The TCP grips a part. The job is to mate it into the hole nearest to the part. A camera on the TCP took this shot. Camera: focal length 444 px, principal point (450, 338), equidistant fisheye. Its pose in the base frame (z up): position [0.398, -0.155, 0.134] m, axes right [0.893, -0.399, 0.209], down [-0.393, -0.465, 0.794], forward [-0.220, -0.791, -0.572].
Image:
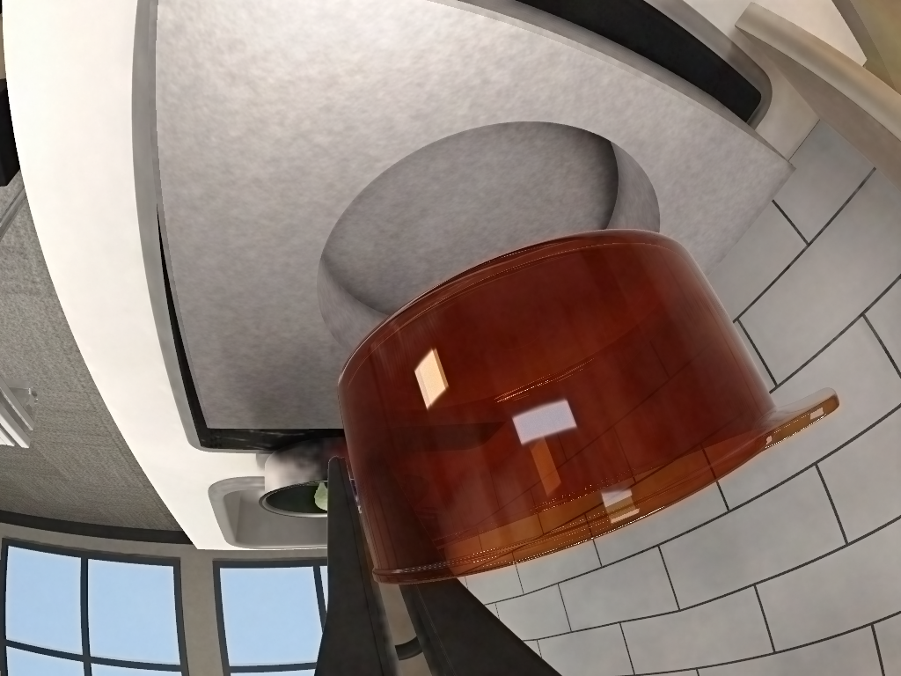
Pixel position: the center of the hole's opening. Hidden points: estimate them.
(500, 285)
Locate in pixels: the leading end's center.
(519, 338)
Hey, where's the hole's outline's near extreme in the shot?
(441, 138)
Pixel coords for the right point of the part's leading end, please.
(677, 273)
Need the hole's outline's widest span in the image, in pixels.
354
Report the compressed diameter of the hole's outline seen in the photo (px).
242
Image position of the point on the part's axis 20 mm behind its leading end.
(552, 424)
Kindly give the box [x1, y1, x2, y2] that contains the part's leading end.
[339, 222, 681, 407]
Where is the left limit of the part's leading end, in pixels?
(359, 401)
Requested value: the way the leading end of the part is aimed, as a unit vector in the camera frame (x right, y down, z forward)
[-0.30, -0.88, 0.37]
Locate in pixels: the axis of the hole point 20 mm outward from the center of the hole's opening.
(526, 353)
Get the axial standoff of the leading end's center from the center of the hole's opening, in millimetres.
16
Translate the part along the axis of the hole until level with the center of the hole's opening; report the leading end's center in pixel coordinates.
(499, 285)
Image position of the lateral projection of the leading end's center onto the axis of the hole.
(520, 338)
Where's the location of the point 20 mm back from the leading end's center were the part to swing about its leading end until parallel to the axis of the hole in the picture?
(548, 420)
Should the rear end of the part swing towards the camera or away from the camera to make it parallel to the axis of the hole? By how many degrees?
14 degrees towards
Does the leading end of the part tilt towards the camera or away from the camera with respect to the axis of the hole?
towards
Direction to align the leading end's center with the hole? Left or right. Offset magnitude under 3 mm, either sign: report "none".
none
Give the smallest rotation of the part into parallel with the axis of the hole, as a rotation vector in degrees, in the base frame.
[-14, 0, 0]
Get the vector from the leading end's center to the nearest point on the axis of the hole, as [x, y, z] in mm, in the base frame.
[0.3, 0.0, 0.0]
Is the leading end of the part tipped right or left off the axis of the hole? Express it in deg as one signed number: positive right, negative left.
-1
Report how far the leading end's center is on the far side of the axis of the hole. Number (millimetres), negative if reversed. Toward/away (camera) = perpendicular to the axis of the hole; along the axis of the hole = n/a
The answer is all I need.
0
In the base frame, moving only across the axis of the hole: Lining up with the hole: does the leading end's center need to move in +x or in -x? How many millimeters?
0 mm
